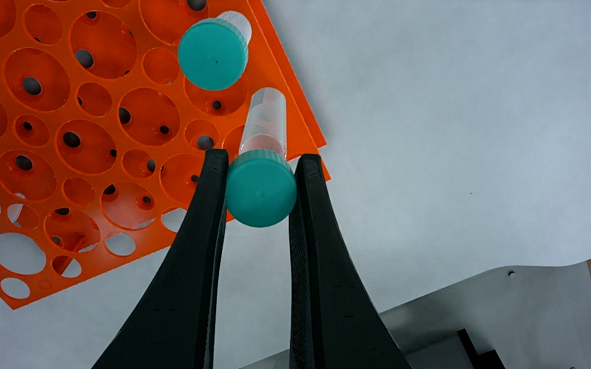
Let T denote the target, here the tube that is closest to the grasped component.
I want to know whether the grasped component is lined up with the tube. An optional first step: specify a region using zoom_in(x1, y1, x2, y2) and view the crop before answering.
zoom_in(200, 110, 330, 240)
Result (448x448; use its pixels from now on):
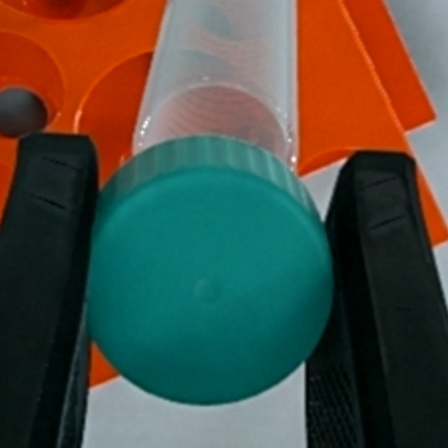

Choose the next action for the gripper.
Swing the grasped component's tail end 4 degrees left and 9 degrees away from the camera, pivoting on its leading end. Then guide it straight on.

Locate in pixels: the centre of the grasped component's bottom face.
(204, 252)

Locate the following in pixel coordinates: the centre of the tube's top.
(215, 153)

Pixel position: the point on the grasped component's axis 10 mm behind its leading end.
(207, 289)

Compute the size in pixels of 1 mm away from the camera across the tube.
9.1

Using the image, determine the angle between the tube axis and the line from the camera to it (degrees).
23 degrees

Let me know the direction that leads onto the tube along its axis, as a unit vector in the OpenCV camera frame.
[-0.01, -0.45, 0.89]

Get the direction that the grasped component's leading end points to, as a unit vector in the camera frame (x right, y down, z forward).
[-0.11, -0.31, 0.94]

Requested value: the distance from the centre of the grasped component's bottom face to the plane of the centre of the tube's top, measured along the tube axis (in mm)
21 mm

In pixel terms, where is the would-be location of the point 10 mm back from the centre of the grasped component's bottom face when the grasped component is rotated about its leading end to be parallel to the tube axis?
(197, 306)

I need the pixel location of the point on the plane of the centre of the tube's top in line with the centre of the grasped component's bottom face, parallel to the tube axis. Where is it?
(216, 157)

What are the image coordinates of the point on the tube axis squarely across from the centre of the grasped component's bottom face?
(202, 248)

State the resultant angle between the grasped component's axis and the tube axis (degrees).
10 degrees
